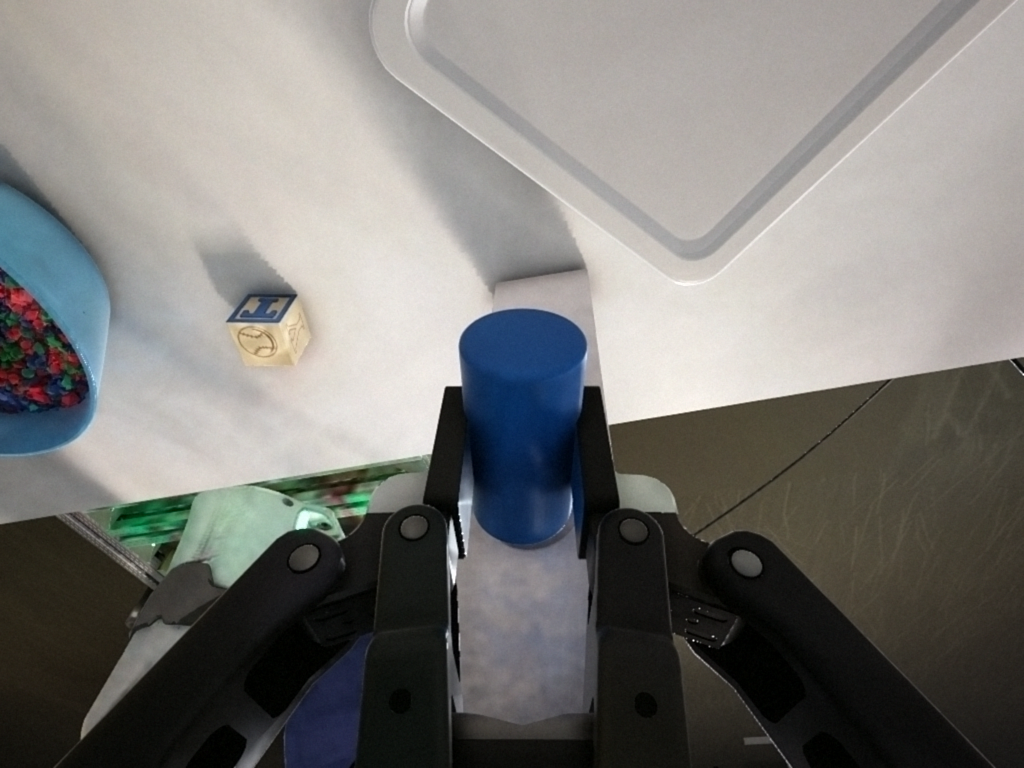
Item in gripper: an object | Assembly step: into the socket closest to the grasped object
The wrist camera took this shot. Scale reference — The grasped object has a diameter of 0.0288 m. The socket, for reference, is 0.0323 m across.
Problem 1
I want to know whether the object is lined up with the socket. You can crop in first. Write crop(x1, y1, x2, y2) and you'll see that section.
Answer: crop(280, 318, 730, 768)
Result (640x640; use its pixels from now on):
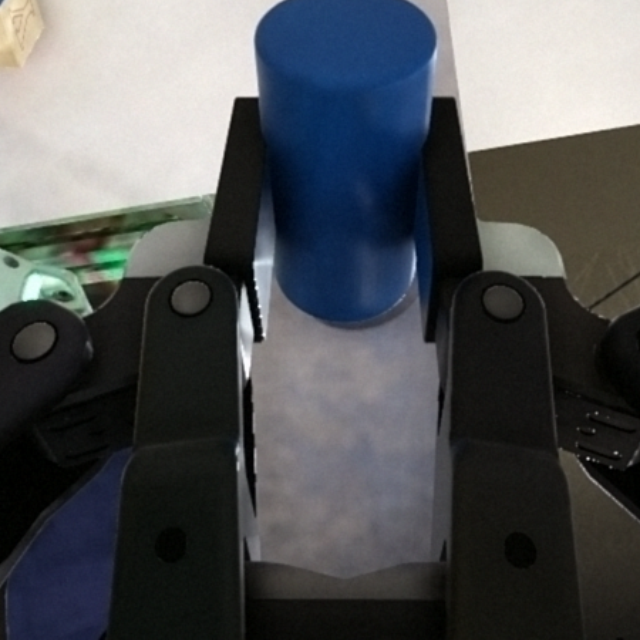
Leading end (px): (344, 265)
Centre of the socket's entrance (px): (359, 266)
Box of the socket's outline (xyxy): [291, 212, 428, 329]
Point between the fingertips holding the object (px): (344, 134)
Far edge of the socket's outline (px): (342, 216)
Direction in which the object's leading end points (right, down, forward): [0.01, 0.79, 0.61]
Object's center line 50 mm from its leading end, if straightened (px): (285, 82)
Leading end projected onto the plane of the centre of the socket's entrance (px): (358, 311)
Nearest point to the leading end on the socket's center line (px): (345, 220)
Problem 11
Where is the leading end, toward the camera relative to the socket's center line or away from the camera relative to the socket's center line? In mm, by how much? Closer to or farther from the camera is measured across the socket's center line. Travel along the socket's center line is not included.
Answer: Toward, 11.3 mm
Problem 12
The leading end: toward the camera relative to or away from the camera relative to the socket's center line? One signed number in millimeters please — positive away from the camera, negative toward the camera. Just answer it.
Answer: -11.3
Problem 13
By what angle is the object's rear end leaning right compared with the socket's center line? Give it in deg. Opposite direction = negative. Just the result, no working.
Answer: 11
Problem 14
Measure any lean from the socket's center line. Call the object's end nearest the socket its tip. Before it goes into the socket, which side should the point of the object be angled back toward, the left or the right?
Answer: It should be angled back toward the right.
